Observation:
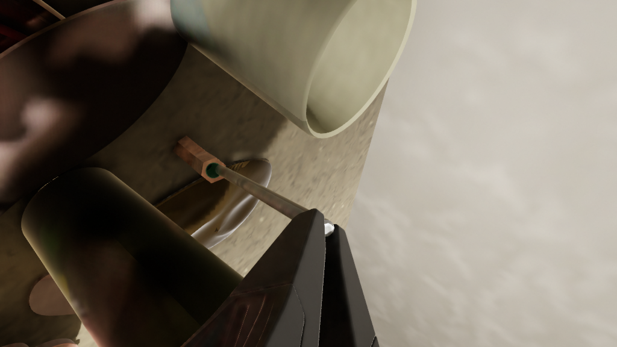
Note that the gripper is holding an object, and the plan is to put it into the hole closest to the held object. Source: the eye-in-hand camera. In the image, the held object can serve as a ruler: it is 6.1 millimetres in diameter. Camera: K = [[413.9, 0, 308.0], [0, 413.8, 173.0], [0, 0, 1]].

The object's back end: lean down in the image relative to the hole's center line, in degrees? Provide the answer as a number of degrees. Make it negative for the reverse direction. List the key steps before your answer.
Leading end at [219, 169]
50 mm back along its center line: [244, 183]
If it were straight, that would be at [243, 185]
The difference has a component of 2.3 px up in the image
At about 1.93 px/mm, that's 2.3 / 1.93 = 1.2 mm
Its back end leans asin(1.2 / 50) = 1° that way, so its leading end points down in the image
Final answer: -1

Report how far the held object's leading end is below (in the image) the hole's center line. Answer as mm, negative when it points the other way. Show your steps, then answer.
Leading end at [219, 169], hole at [213, 170]
Gap along the axis ≈ 0.2 mm
Pushed straight in, it lands at [219, 169]
Its miss has a component of 0.5 px up in the image
Scale that way ≈ 1.61 px/mm
Offset = 0.5 / 1.61 = 0.3 mm
Final answer: -0.3

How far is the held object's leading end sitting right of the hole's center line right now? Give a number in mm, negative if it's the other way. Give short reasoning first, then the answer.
Leading end at [219, 169], hole at [213, 170]
Gap along the axis ≈ 0.2 mm
Pushed straight in, it lands at [219, 169]
Its miss has a component of 6.1 px right
Scale that way ≈ 1.64 px/mm
Offset = 6.1 / 1.64 = 3.7 mm
Final answer: +3.7
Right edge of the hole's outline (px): [221, 169]
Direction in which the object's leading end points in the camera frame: [-0.44, -0.15, 0.89]
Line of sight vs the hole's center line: 16°
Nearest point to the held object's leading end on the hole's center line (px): [213, 170]
